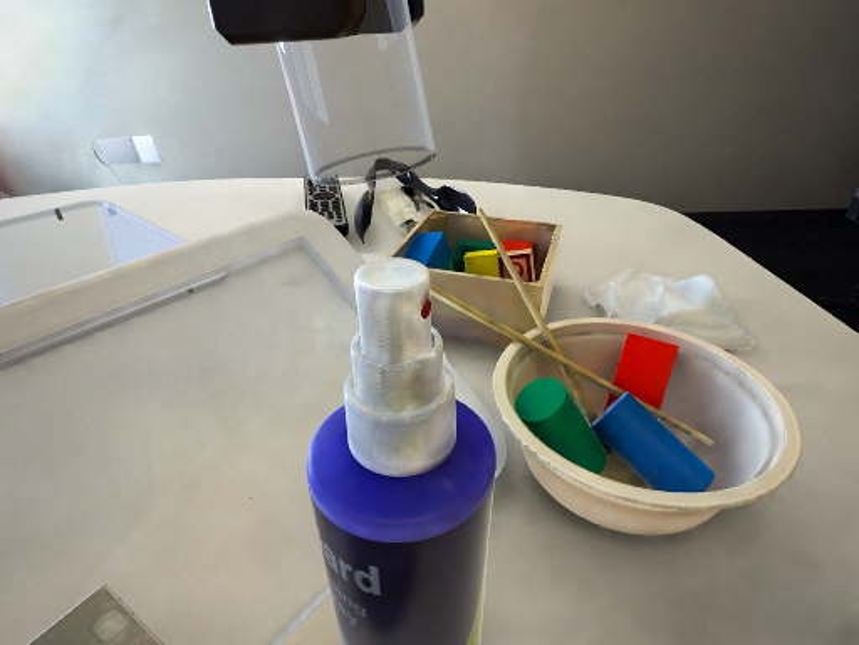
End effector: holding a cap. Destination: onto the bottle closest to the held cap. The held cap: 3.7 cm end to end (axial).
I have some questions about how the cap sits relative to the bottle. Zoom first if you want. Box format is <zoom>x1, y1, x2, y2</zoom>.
<zoom>250, 0, 700, 450</zoom>
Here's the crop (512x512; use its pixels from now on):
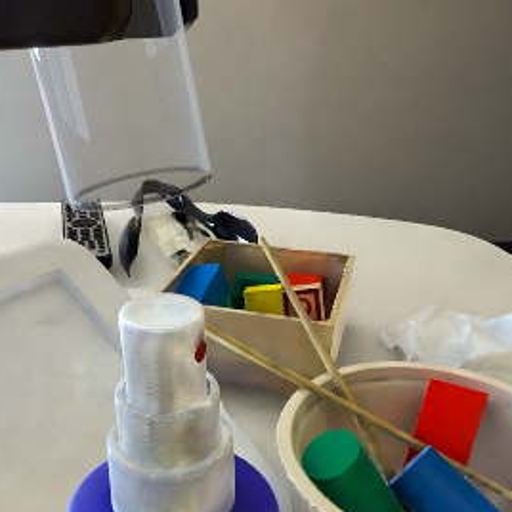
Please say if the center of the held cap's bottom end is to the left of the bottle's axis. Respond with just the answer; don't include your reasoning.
Yes
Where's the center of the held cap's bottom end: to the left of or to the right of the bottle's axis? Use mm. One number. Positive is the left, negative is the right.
+2
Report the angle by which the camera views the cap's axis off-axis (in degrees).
78.8
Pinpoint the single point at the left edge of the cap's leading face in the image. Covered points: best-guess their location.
(70, 203)
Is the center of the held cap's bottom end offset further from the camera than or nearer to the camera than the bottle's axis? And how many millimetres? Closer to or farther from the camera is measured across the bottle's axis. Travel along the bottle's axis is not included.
3 mm nearer
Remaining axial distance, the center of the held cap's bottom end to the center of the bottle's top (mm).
23 mm
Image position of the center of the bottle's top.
(161, 309)
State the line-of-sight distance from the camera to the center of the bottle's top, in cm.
10.8 cm
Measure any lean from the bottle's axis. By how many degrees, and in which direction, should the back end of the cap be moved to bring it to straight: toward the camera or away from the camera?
3.4°, toward the camera
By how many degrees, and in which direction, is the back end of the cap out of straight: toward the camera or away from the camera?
3.4°, away from the camera
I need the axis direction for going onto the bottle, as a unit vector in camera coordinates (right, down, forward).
[0.00, 0.85, 0.53]
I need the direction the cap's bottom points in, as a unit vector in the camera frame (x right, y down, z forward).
[0.17, 0.86, 0.49]
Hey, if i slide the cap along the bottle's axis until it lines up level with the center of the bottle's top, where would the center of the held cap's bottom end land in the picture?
(149, 318)
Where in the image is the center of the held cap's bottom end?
(141, 189)
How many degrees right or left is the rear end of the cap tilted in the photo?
9.4° left.
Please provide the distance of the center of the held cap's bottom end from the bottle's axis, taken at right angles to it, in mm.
4
